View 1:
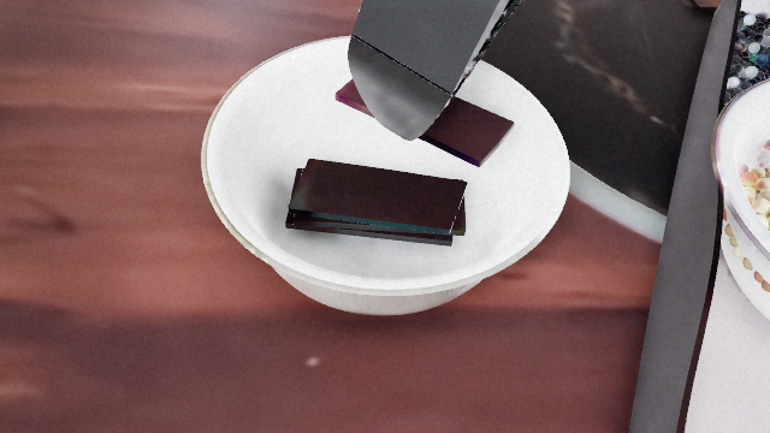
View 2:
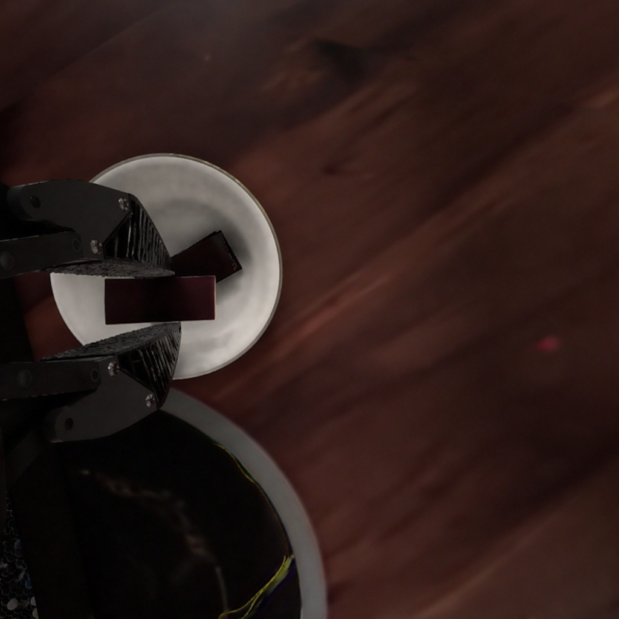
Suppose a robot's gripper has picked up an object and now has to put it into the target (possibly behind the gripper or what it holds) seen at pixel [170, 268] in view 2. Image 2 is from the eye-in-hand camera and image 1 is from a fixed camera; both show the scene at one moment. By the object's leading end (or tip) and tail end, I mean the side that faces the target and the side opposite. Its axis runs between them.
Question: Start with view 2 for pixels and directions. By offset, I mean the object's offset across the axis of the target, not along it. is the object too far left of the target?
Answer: yes

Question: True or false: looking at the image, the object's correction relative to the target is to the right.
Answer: True

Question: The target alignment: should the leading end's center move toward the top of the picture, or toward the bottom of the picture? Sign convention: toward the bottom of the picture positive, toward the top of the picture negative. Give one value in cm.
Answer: -1.54

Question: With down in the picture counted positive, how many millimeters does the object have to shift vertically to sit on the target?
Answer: -15.4 mm

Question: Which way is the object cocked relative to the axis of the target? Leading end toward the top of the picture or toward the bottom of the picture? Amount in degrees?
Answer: 0 degrees
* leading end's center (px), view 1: (423, 113)
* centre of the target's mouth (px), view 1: (386, 143)
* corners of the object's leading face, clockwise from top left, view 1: (334, 99), (371, 64), (513, 127), (481, 169)
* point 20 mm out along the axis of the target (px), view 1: (390, 92)
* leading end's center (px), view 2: (161, 300)
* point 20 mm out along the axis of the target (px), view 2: (160, 266)
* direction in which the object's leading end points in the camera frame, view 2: [-0.11, -0.06, 0.99]
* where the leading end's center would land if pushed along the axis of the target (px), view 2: (163, 299)
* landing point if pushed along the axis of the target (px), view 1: (422, 121)

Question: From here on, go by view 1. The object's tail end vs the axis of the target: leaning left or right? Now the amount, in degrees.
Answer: 0 degrees

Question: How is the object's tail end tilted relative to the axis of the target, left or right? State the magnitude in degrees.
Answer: 0 degrees
